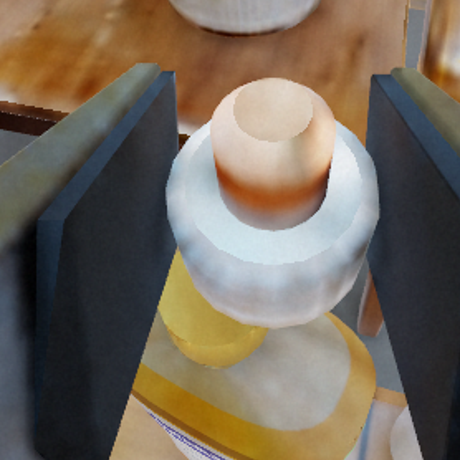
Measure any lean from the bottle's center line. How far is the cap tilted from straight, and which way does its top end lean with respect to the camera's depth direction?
3 degrees, top end toward the camera

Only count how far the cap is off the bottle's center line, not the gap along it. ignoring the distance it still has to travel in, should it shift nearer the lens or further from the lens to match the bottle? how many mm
further from the lens, 5 mm

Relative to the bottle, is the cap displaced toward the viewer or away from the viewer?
Toward the viewer

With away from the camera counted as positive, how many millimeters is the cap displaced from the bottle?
-5 mm

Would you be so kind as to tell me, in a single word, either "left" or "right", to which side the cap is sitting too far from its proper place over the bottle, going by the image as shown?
right
